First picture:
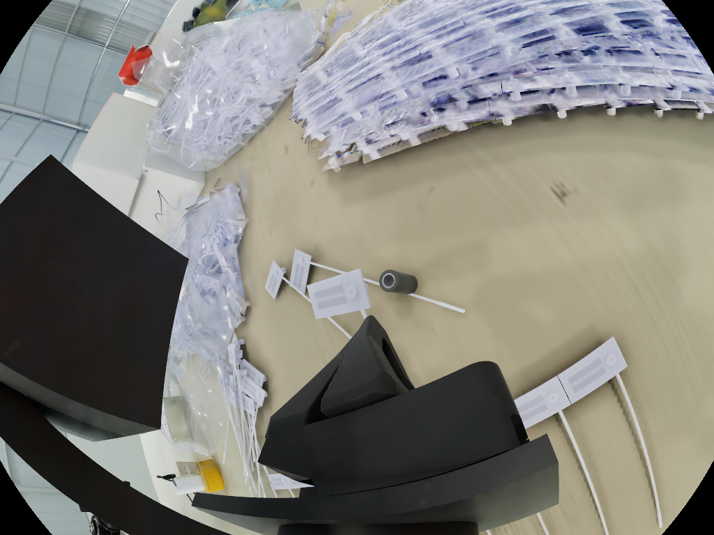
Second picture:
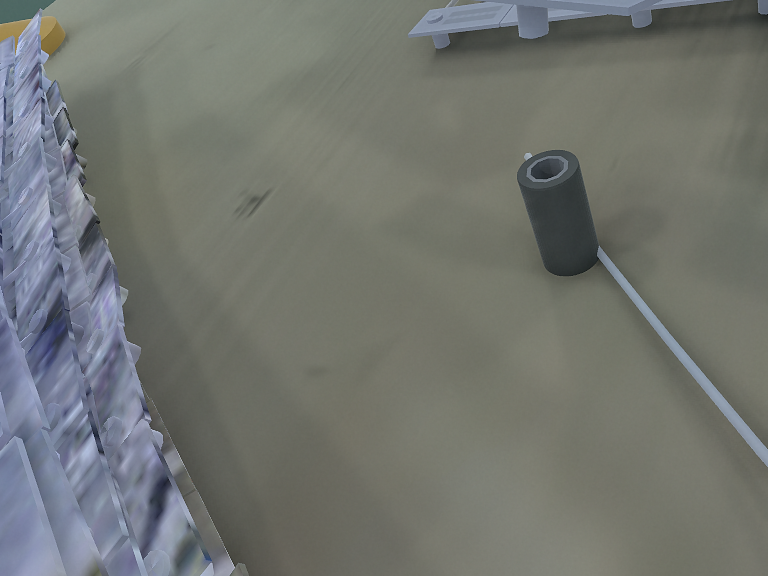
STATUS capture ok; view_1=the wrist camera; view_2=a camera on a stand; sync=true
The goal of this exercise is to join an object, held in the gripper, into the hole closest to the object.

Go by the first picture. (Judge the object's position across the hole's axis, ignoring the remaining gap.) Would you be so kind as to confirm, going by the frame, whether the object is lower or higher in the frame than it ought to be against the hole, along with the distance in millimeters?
Lower, 6.5 mm

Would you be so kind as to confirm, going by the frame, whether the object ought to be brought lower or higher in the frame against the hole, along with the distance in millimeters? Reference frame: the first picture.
Higher, 6.5 mm

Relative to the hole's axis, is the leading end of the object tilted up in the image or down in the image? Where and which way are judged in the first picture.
up

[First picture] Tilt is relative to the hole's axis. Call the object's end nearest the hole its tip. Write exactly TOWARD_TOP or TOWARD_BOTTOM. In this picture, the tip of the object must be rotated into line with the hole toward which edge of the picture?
TOWARD_BOTTOM

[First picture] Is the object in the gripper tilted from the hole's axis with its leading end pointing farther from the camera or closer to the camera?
farther

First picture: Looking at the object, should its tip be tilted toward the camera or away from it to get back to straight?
toward

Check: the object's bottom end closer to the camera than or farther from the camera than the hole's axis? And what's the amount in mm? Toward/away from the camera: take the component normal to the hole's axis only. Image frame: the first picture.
4.1 mm closer

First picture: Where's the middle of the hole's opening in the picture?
(388, 280)

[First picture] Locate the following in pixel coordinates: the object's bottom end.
(364, 288)

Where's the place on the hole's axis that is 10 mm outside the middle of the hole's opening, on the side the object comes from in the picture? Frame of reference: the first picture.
(379, 279)

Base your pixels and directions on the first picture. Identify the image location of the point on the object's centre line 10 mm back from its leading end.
(353, 291)

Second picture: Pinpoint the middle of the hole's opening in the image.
(547, 168)

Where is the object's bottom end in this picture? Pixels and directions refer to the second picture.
(533, 33)

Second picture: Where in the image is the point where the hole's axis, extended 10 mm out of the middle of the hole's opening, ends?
(537, 133)

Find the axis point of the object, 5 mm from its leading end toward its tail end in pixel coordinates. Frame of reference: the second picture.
(532, 9)

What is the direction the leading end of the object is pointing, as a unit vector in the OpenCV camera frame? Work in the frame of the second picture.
[0.17, 0.83, 0.54]

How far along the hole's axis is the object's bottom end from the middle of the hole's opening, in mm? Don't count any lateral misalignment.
29.8 mm

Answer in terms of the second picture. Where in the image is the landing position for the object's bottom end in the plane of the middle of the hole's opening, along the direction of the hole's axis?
(562, 148)

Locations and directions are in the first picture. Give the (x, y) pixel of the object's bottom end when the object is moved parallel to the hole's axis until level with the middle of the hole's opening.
(392, 291)
